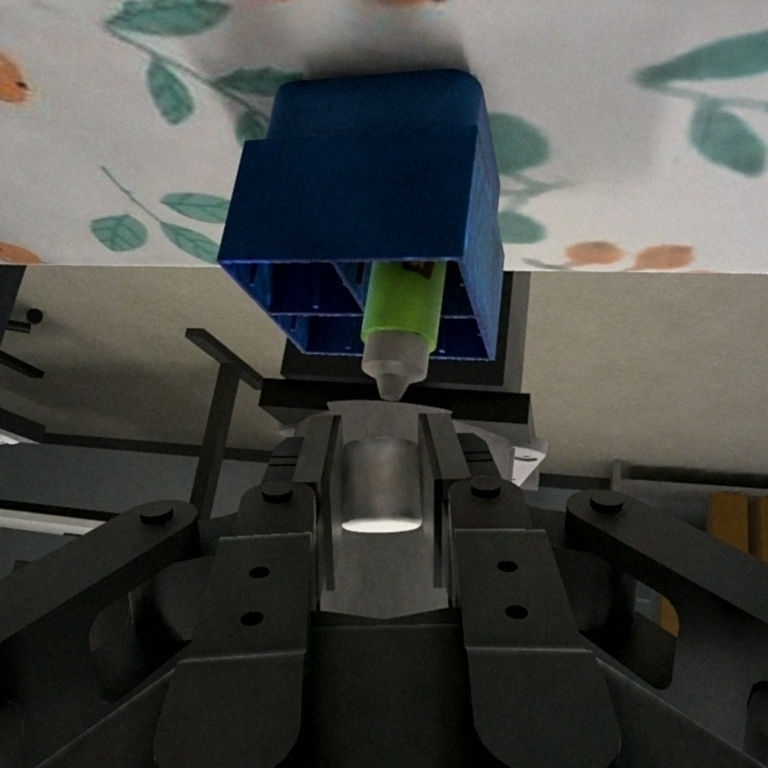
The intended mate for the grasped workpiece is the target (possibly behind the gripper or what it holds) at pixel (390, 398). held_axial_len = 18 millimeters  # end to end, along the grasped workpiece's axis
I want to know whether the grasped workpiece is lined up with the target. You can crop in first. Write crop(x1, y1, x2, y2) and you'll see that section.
crop(290, 330, 520, 560)
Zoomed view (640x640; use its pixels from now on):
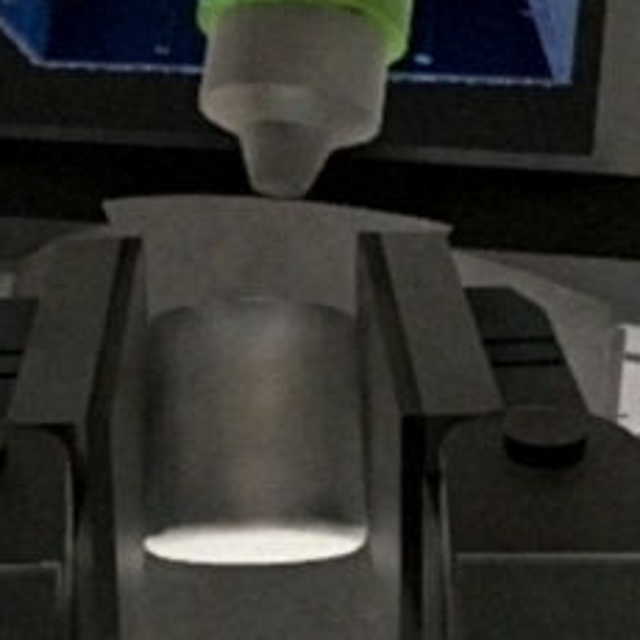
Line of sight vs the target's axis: 73.4 degrees
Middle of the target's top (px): (278, 189)
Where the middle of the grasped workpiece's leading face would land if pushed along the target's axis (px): (268, 201)
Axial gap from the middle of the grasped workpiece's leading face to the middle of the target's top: 10.8 mm
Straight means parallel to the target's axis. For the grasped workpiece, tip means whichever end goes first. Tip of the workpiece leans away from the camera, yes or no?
Yes
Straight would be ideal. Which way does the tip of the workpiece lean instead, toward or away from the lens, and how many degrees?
Away from the lens, 1.8°
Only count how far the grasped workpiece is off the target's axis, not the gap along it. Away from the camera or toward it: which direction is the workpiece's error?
Away from the camera.
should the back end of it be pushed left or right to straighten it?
left
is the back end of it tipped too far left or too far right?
right
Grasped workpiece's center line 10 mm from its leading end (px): (253, 445)
